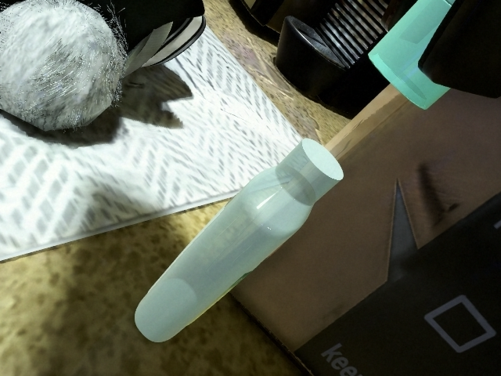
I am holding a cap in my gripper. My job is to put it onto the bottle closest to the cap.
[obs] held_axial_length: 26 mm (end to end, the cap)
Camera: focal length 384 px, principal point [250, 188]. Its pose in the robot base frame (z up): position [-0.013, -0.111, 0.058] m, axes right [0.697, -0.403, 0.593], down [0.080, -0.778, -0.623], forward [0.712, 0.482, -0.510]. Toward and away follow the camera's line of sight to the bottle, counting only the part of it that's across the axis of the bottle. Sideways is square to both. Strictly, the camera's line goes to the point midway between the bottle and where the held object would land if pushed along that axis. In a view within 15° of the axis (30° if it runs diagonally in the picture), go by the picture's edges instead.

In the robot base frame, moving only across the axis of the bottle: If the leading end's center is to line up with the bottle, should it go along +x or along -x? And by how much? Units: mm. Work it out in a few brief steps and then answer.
Move toward the bottom of the picture ≈ 1.2 mm, along [0.49, -0.87, 0.00]
Move to the far side ≈ -2.1 mm, along [0.87, 0.49, 0.00]
x: 1.2 × 0.49 + -2.1 × 0.87 = -1.2 mm
Answer: -x, 1.2 mm

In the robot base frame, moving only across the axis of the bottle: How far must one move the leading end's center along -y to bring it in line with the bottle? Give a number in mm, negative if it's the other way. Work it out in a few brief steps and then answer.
Move toward the bottom of the picture ≈ 1.2 mm, along [0.49, -0.87, 0.00]
Move to the far side ≈ -2.1 mm, along [0.87, 0.49, 0.00]
y: 1.2 × -0.87 + -2.1 × 0.49 = -2.1 mm
Answer: 2.1

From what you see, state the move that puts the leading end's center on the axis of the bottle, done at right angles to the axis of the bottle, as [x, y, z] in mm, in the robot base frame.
[-1.2, -2.0, 0.0]

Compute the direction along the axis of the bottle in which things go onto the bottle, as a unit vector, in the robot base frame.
[0.00, 0.00, -1.00]

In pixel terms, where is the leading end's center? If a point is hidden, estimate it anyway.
[396, 81]

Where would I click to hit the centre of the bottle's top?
[322, 158]

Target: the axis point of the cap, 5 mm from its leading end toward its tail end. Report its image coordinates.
[410, 68]

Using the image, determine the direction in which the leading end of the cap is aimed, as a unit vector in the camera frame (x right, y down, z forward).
[-0.59, 0.62, 0.52]

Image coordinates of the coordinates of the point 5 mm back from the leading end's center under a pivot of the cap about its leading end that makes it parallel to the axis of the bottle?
[410, 68]

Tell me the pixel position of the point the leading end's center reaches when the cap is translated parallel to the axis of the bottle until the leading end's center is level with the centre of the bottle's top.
[321, 154]

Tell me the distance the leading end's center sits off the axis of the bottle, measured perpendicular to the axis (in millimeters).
2.4 mm
